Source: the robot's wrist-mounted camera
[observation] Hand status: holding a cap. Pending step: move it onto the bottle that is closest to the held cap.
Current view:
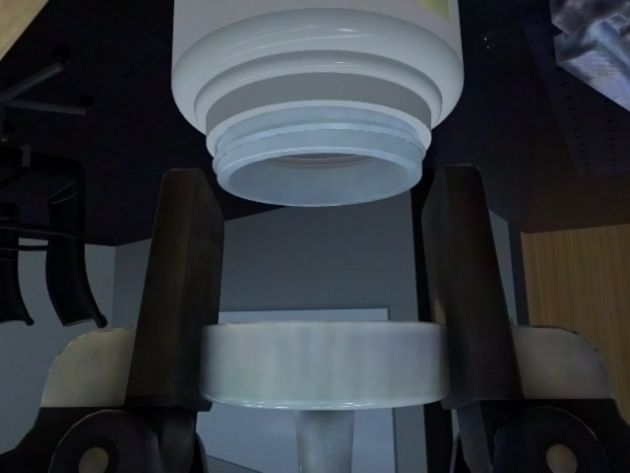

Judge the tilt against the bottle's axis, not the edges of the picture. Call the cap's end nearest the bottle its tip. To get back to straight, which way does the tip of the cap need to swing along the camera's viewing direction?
Toward the camera
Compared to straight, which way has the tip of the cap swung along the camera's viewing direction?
Away from the camera
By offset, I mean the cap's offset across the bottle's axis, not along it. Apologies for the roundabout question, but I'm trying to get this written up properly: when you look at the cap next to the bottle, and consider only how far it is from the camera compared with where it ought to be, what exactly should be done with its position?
Move it closer to the camera
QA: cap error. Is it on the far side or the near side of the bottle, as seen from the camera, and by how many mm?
Far side, 3.7 mm
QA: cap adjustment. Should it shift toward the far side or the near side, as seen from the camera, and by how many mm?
Near side, 3.7 mm
